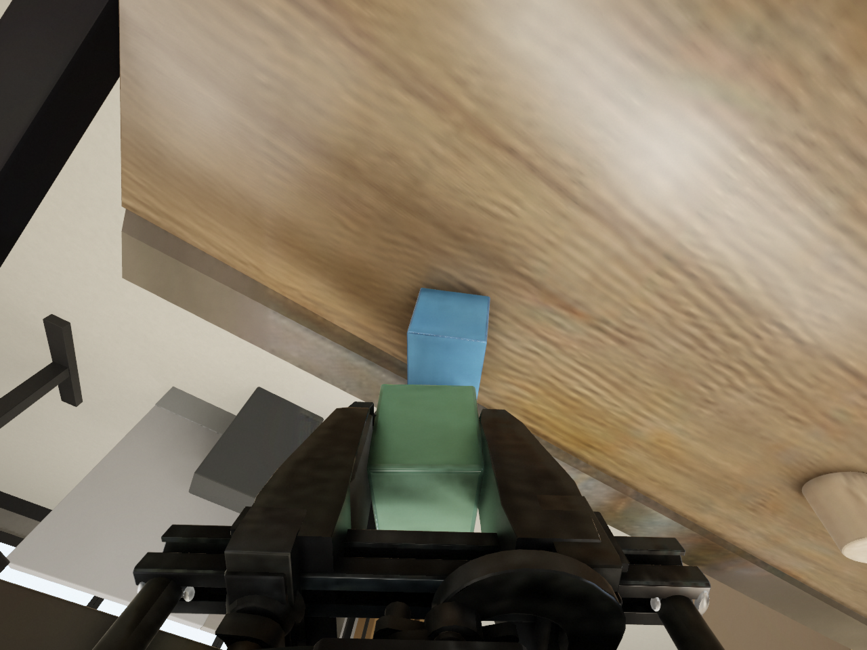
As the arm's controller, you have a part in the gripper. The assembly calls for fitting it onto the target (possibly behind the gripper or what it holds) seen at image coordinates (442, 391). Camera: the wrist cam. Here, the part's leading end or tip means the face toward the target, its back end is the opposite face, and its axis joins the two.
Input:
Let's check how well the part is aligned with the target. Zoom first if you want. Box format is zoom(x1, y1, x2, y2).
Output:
zoom(240, 230, 560, 550)
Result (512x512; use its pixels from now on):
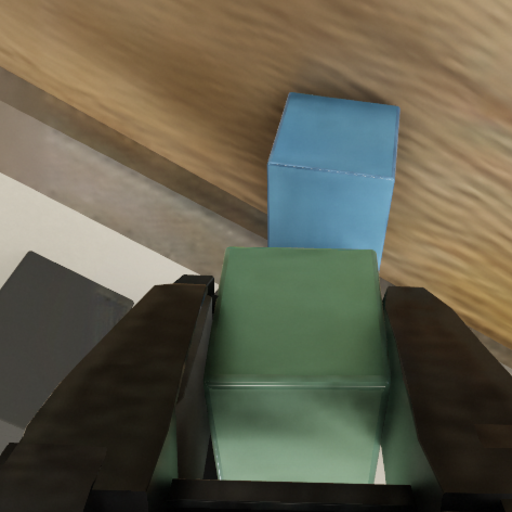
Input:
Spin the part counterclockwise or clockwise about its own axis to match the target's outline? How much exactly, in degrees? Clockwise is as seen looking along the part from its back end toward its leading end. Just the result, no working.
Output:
Clockwise, 1.7°
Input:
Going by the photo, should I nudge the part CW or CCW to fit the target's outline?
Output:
Nudge it 1.7° CW.
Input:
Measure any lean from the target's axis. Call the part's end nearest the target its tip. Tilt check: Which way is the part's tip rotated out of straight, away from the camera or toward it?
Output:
The tip is rotated 4.3° away from the camera.
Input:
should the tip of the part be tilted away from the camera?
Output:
no
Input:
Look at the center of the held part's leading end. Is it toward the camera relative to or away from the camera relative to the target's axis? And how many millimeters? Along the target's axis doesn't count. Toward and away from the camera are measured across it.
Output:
Away, 2.5 mm
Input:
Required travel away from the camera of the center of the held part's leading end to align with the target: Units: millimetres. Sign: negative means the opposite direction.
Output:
-2.5
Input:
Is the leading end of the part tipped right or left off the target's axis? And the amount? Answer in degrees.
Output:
Left, 9.0°
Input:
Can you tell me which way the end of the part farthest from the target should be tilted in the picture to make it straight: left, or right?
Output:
Left
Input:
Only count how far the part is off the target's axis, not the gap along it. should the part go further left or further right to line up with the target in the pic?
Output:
further right
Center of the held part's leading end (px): (299,341)
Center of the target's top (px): (323,258)
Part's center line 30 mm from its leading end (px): (296,478)
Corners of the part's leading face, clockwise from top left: (224,244), (376,247), (357,415), (241,413)
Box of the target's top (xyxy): [265, 160, 397, 336]
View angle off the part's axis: 53.8°
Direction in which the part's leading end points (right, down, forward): [0.01, -0.58, 0.81]
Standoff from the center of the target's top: 23.3 mm
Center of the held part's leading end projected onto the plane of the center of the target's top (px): (316,263)
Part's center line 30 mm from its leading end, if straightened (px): (270,479)
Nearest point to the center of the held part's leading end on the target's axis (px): (307,336)
